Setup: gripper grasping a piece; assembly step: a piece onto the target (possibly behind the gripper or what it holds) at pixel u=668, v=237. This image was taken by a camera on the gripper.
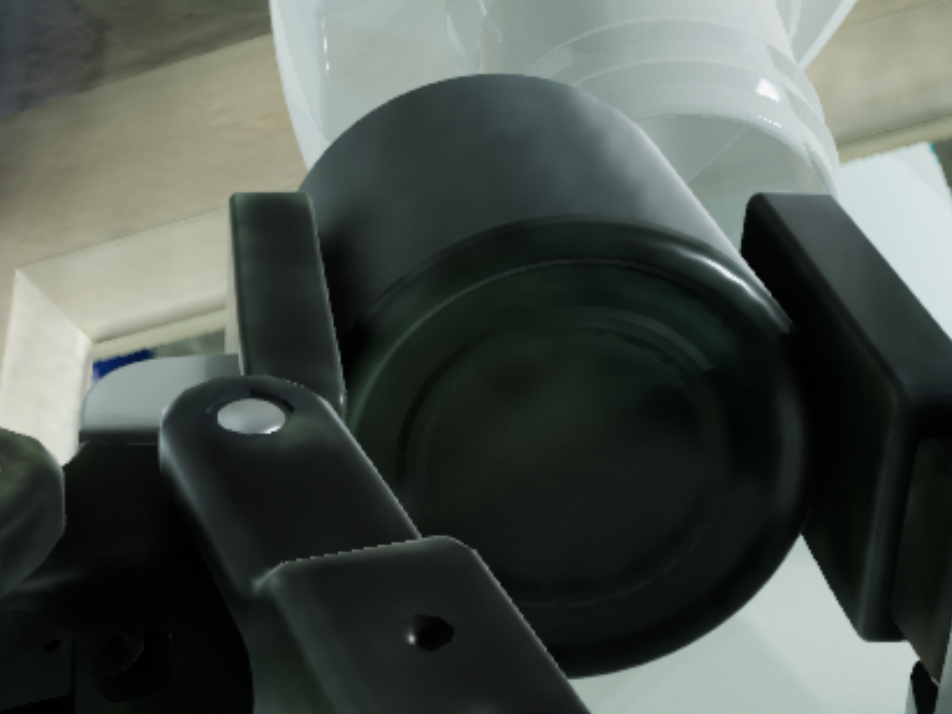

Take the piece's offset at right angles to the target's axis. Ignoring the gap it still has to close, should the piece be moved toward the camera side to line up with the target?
No

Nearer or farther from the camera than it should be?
nearer

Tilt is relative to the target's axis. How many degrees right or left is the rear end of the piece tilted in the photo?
8.4° right.

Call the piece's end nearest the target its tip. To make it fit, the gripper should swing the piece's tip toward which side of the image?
Right

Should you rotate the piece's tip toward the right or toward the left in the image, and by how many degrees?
Toward the right, 8.4°

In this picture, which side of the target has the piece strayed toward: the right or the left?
It has strayed toward the left.

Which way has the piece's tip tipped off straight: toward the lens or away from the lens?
Away from the lens, by 20.2°.
